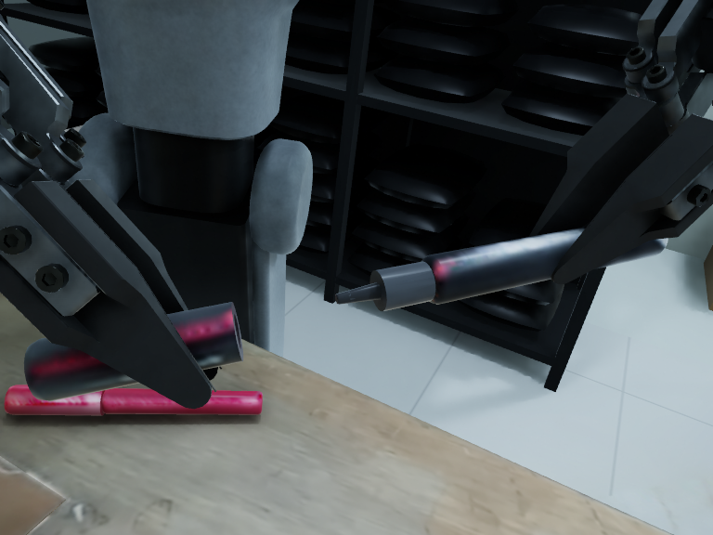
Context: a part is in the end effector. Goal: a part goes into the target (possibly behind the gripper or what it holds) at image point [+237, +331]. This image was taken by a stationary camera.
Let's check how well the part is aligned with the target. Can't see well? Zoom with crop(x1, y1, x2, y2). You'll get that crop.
crop(170, 190, 430, 450)
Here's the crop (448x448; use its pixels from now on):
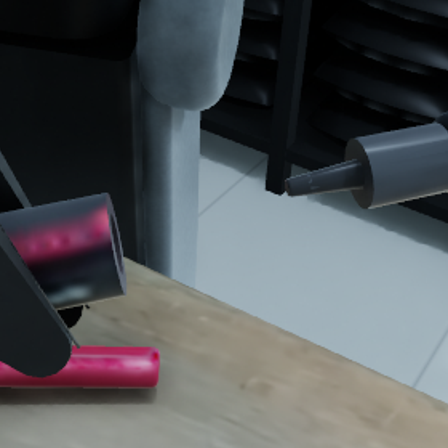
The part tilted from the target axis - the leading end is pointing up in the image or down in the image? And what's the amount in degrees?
0 degrees
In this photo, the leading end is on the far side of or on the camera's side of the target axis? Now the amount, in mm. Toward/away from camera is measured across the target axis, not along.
Unclear from this view: somewhere between 1 mm to the camera's side and 11 mm to the far side. I'd look again from closer, or from another side.
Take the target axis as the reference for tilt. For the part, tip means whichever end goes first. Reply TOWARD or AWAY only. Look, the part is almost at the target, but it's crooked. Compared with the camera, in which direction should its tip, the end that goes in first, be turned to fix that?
AWAY
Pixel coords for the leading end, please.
(286,188)
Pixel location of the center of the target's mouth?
(116,243)
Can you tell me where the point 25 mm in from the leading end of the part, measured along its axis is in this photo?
(428,159)
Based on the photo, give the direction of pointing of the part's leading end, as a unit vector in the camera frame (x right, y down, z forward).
[-0.93, 0.17, -0.33]
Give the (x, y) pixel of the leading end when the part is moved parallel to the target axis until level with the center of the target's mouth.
(116,221)
